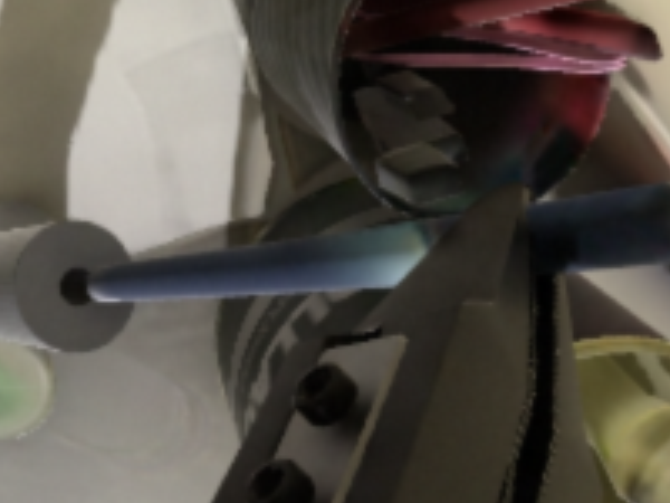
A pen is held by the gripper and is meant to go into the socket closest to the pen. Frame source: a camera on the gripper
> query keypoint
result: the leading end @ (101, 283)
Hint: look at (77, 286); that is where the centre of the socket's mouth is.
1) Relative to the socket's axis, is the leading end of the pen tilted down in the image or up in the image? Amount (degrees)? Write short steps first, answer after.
Leading end at (101, 283)
50 mm back along its center line: (213, 273)
If it were straight, that would be at (210, 283)
The difference has a component of 9.4 px up in the image
At about 5.45 px/mm, that's 9.4 / 5.45 = 1.7 mm
Its rear end leans asin(1.7 / 50) = 2° that way, so its leading end points down in the image
Final answer: Down, 2°
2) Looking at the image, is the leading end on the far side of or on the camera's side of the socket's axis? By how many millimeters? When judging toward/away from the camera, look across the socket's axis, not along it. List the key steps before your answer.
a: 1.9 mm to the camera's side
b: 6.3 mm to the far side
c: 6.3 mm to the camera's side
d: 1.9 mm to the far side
Leading end at (101, 283), socket at (77, 286)
Gap along the axis ≈ 10.3 mm
Pushed straight in, it lands at (85, 283)
Its miss has a component of 7.3 px away from the camera
Scale that way ≈ 3.75 px/mm
Offset = 7.3 / 3.75 = 1.9 mm
Final answer: d
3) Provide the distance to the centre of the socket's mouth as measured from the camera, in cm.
20.7 cm
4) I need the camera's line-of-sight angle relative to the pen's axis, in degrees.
24°
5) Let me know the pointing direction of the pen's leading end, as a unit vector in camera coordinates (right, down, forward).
[-0.62, 0.14, 0.77]
